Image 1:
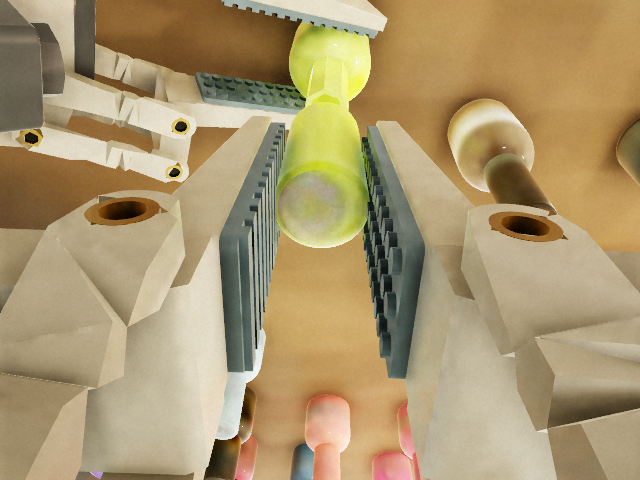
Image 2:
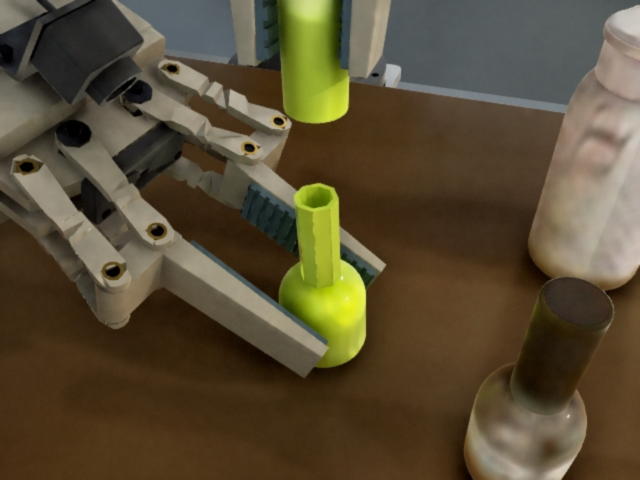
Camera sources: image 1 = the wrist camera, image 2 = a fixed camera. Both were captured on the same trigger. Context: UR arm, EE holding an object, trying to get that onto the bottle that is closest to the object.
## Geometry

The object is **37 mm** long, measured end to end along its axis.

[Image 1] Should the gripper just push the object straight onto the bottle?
Not yet. Swing the object's rear end 4° away from the camera, pivoting on its leading end. Shift the object 4.1 mm away from the camera. Then slide it straight on.
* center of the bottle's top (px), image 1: (326, 110)
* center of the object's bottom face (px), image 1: (324, 135)
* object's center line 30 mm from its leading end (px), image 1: (321, 192)
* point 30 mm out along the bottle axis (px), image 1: (323, 158)
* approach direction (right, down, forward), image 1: [0.04, -0.60, 0.80]
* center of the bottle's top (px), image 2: (315, 196)
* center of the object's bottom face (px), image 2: (316, 109)
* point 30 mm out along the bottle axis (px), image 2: (310, 103)
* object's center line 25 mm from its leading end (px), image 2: (314, 10)
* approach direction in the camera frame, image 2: [0.04, 0.73, 0.69]
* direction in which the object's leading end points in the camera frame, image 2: [0.01, 0.77, 0.64]
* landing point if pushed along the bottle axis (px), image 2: (319, 188)
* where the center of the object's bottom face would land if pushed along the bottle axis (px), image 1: (326, 97)

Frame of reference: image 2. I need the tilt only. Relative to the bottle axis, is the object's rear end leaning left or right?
right

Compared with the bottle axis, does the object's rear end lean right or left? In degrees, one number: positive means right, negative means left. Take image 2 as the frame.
2

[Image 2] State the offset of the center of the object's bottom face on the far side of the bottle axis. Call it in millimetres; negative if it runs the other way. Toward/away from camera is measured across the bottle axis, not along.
3.9

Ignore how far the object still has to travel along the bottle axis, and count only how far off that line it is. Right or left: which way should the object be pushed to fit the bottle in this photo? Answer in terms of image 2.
It should be pushed to the left.

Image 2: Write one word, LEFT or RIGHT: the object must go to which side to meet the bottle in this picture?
LEFT
